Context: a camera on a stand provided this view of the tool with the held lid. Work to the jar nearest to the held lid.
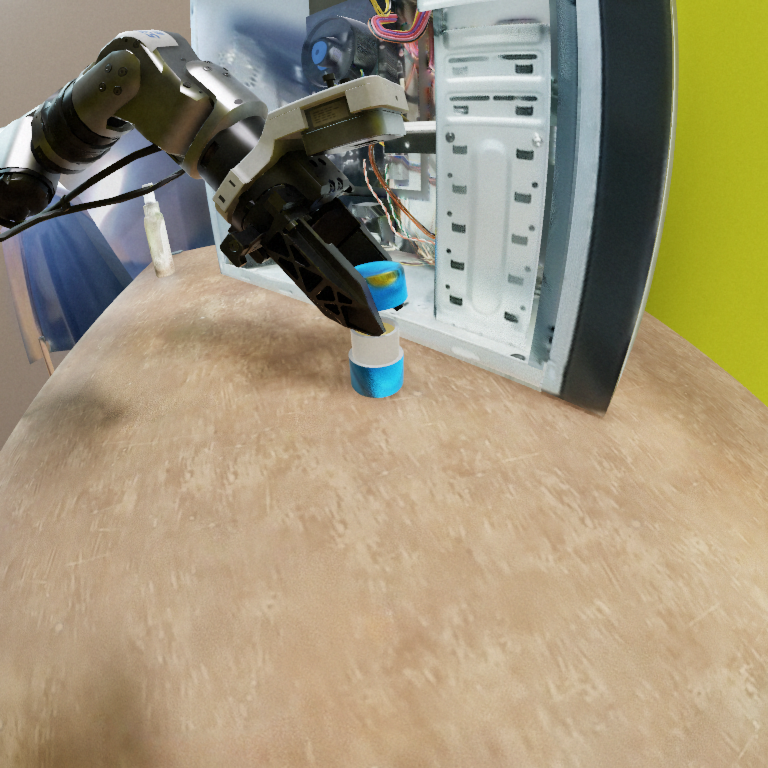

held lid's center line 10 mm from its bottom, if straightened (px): (377, 283)
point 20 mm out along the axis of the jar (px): (373, 293)
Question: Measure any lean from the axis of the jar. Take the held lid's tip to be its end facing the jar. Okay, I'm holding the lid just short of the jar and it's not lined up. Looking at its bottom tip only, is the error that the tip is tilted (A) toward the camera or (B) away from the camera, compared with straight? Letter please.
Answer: A
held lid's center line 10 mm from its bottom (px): (375, 283)
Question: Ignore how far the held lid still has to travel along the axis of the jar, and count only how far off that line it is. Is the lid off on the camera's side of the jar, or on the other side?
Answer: the other side
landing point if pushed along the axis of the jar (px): (379, 319)
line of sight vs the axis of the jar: 63.2 deg
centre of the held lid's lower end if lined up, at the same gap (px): (373, 307)
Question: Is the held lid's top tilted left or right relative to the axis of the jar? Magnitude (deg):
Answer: left, 6.8 deg
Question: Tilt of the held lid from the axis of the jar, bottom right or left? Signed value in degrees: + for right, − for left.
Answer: 6.8
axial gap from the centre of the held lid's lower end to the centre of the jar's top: 11.7 mm
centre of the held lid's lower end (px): (378, 300)
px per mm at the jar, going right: 1.8
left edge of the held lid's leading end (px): (349, 305)
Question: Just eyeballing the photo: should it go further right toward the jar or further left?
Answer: It should go further left.
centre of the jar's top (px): (374, 326)
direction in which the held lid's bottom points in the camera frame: [0.15, 0.83, 0.54]
